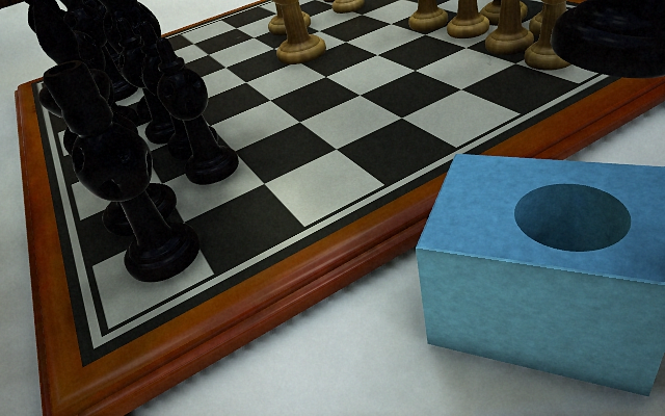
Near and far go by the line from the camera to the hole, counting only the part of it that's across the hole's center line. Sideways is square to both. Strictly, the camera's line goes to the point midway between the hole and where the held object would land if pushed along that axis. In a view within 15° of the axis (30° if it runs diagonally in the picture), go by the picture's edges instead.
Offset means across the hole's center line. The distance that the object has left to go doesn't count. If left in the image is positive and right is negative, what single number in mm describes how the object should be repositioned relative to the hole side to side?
+4.3 mm
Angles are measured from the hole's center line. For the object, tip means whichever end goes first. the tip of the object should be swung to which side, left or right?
right
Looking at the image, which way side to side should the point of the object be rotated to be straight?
Right
